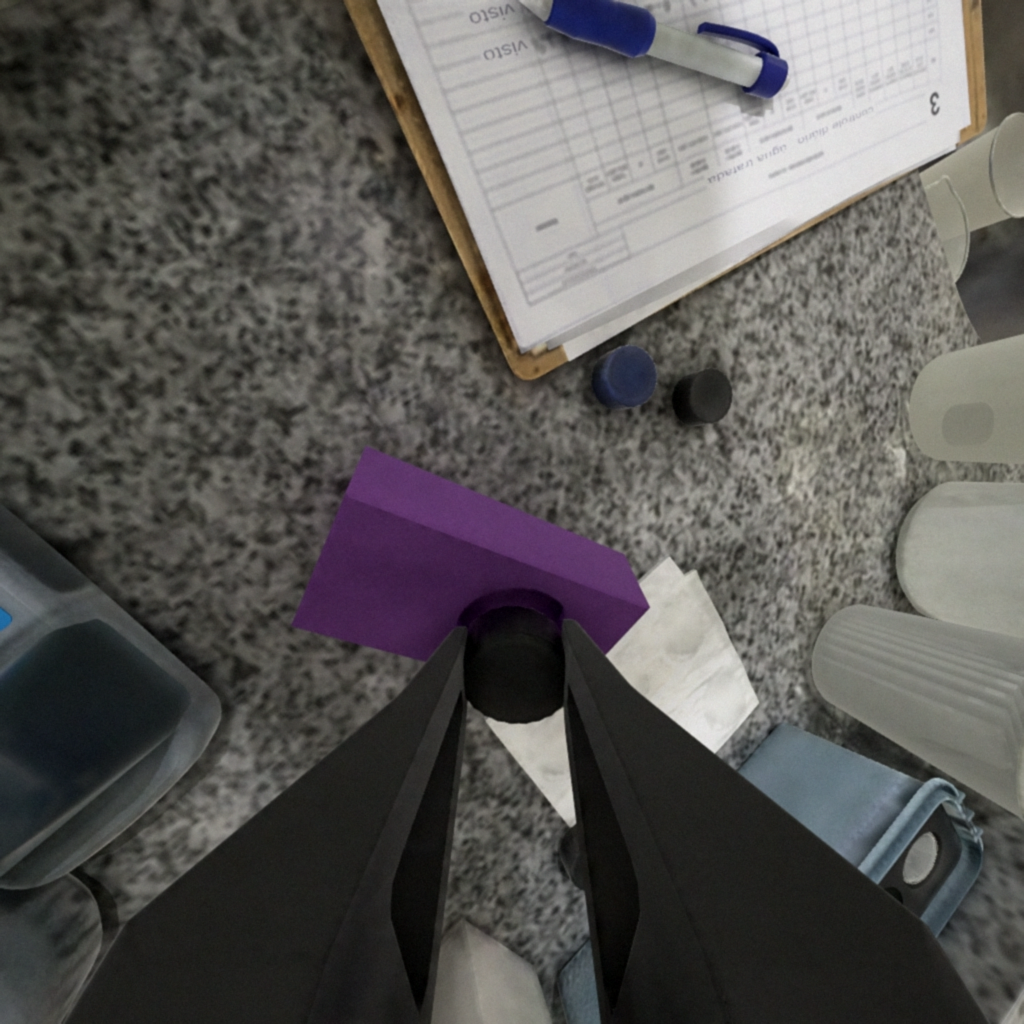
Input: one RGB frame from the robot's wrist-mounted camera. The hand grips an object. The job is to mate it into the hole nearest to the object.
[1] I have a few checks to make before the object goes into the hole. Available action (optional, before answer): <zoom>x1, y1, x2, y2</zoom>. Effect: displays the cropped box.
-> <zoom>410, 540, 610, 740</zoom>
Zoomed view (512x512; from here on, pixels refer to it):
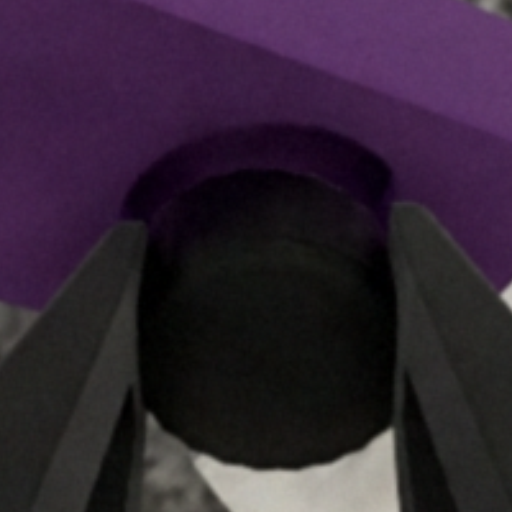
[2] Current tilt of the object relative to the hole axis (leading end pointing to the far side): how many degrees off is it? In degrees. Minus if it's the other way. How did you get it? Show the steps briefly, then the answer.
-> If it were straight, the object would be seen about 51° from end-on
It's seen about 37° from end-on
Its rear end leans 51 - 37 = 14° to the near side, so its leading end points to the far side
Answer: 14
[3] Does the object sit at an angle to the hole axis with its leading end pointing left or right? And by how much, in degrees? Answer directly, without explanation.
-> 4° right
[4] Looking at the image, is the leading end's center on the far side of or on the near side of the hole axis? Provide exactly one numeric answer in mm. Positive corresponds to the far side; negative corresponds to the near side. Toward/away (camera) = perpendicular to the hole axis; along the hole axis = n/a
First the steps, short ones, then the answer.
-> Leading end at (266, 276), hole at (263, 228)
Gap along the axis ≈ 7.7 mm
Pushed straight in, it lands at (259, 218)
Its miss has a component of 10.2 px to the near side
Scale that way ≈ 6.43 px/mm
Offset = 10.2 / 6.43 = 1.6 mm
Answer: -1.6
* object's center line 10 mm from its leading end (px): (267, 343)
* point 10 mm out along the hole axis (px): (273, 304)
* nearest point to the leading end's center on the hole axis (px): (271, 286)
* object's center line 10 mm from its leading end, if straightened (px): (277, 361)
